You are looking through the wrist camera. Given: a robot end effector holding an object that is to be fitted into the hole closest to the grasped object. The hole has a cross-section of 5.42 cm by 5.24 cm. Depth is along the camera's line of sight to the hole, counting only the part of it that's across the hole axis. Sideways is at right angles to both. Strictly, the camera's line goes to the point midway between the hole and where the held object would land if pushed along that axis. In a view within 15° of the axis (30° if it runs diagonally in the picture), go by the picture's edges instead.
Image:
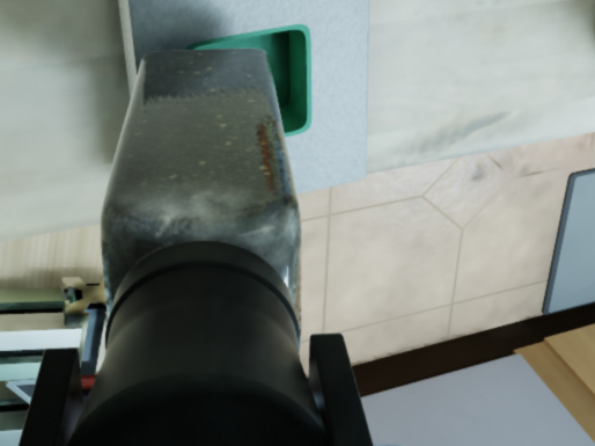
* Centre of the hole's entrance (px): [250, 90]
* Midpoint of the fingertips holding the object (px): [199, 367]
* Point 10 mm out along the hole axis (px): [257, 100]
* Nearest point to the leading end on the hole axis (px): [259, 103]
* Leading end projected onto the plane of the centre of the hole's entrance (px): [199, 90]

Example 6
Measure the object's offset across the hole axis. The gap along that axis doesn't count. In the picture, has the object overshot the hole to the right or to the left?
It has overshot to the left.

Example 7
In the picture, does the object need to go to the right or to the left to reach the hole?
It needs to go to the right.

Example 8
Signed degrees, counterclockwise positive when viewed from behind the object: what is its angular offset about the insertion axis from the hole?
-2

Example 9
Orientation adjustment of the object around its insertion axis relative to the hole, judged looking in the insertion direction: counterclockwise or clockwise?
counterclockwise

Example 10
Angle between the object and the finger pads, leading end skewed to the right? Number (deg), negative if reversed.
1

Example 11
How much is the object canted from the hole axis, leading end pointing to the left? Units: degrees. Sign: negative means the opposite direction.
-12

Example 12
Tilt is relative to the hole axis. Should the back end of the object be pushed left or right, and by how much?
Right, 12°

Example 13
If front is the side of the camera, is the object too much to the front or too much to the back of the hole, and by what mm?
Too much to the front, 14.0 mm.

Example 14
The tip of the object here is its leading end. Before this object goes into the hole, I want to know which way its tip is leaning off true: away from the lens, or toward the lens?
Away from the lens

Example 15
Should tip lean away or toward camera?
toward
